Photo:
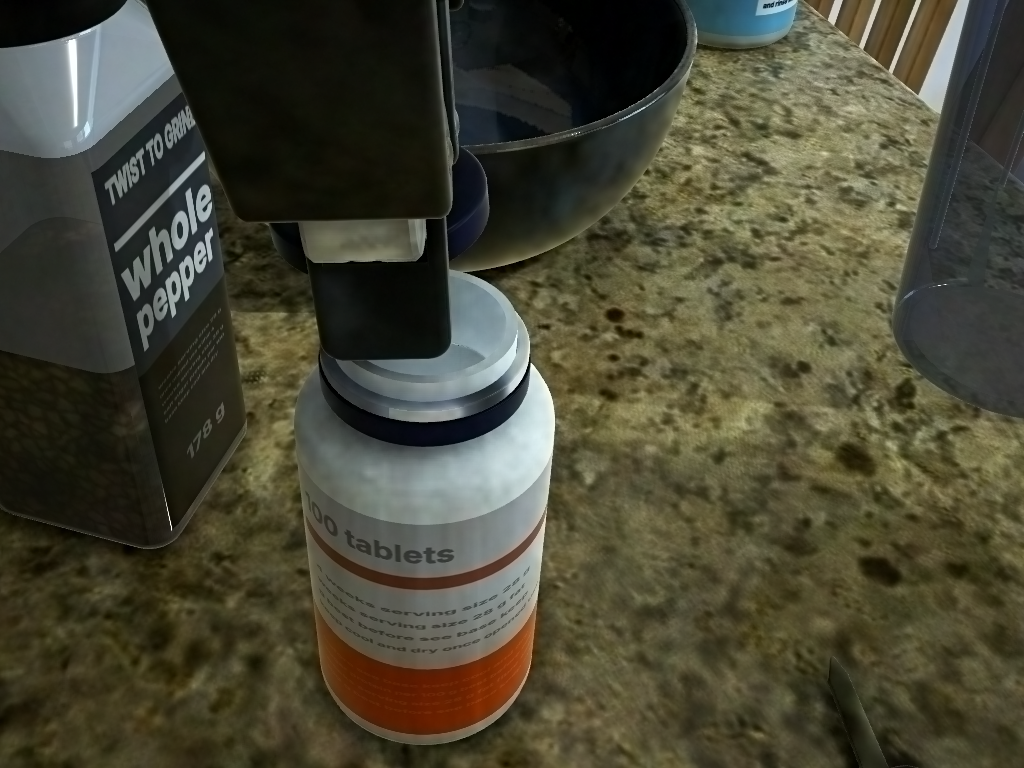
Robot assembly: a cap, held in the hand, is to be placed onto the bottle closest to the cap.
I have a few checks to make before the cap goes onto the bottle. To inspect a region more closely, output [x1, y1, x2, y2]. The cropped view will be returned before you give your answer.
[180, 50, 620, 490]
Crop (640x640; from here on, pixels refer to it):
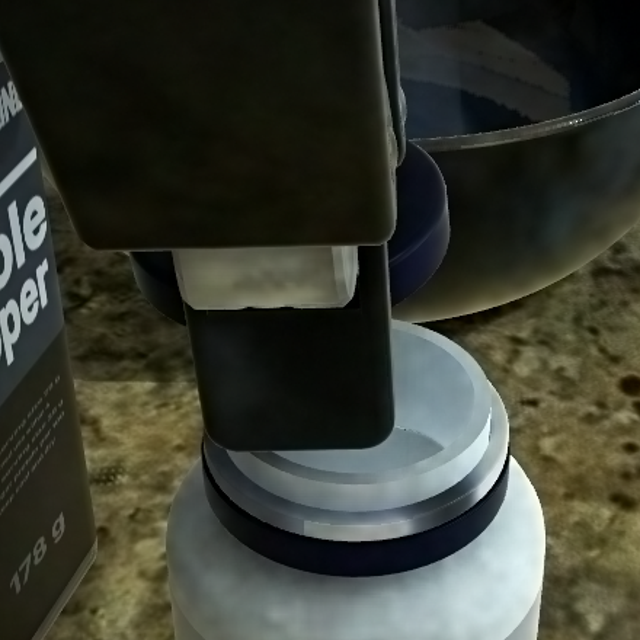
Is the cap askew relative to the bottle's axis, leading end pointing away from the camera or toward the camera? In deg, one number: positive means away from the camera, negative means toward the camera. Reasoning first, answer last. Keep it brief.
Leading end at [292, 243]
10 mm back along its center line: [279, 173]
If it were straight, that would be at [289, 171]
The difference has a component of 0.7 px toward the camera
At about 4.42 px/mm, that's 0.7 / 4.42 = 0.2 mm
Its top leans asin(0.2 / 10) = 1° that way, so its leading end points away from the camera
Final answer: 1
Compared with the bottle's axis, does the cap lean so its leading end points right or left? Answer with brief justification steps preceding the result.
Leading end at [292, 243]
10 mm back along its center line: [279, 173]
If it were straight, that would be at [289, 171]
The difference has a component of 10.1 px left
At about 8.56 px/mm, that's 10.1 / 8.56 = 1.2 mm
Its top leans asin(1.2 / 10) = 7° that way, so its leading end points right
Final answer: right
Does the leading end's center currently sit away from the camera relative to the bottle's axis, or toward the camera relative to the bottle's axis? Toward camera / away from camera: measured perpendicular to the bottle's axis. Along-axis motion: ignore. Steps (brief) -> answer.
Leading end at [292, 243], bottle at [356, 394]
Gap along the axis ≈ 13.8 mm
Pushed straight on, it lands at [295, 335]
Its miss has a component of 60.4 px away from the camera
Scale that way ≈ 4.87 px/mm
Offset = 60.4 / 4.87 = 12.4 mm
Final answer: away
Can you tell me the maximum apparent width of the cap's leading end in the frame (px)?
318 px
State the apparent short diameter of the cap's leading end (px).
178 px
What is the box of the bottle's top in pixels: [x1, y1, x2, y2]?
[220, 315, 491, 484]
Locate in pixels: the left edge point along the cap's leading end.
[134, 260]
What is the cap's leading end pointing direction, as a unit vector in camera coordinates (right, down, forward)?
[0.07, 0.73, 0.68]
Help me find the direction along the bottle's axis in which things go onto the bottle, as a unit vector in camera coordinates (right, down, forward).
[-0.05, 0.75, 0.66]
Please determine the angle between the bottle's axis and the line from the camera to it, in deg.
52 degrees
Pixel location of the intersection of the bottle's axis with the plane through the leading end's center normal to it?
[356, 302]
